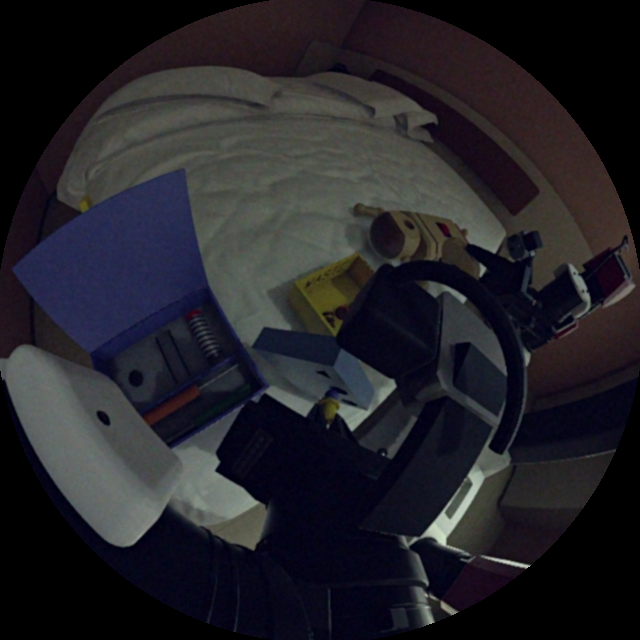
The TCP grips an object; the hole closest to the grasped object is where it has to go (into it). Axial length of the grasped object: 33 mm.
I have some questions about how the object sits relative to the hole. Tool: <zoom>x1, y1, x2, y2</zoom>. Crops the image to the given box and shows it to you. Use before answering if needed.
<zoom>280, 350, 380, 450</zoom>
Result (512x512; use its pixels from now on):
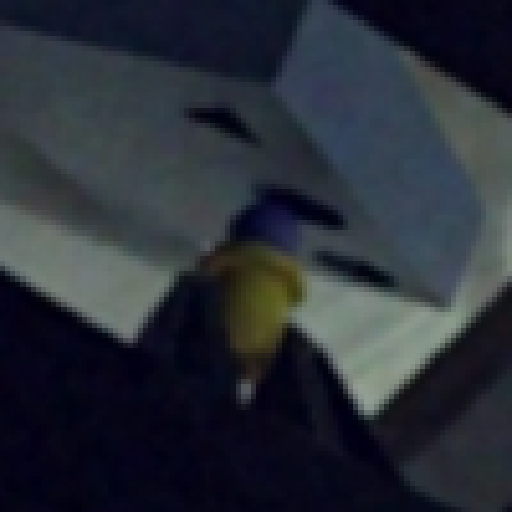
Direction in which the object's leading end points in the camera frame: [0.24, -0.52, 0.82]
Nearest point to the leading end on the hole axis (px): (286, 236)
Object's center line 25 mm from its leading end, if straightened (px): (214, 342)

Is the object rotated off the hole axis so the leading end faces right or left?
Left

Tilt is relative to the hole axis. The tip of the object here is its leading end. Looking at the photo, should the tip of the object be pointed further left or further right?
It should be pointed further right.
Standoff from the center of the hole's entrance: 6.2 mm
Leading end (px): (268, 219)

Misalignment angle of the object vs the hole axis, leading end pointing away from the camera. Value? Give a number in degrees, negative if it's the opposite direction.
25
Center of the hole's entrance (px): (298, 207)
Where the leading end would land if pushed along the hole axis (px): (280, 189)

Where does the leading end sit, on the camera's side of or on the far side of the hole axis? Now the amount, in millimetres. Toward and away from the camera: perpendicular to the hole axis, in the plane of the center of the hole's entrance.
Unclear from this view: somewhere between 19.0 mm to the camera's side and 2.0 mm to the camera's side. A closer look or another angle would help.
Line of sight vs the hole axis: 76°
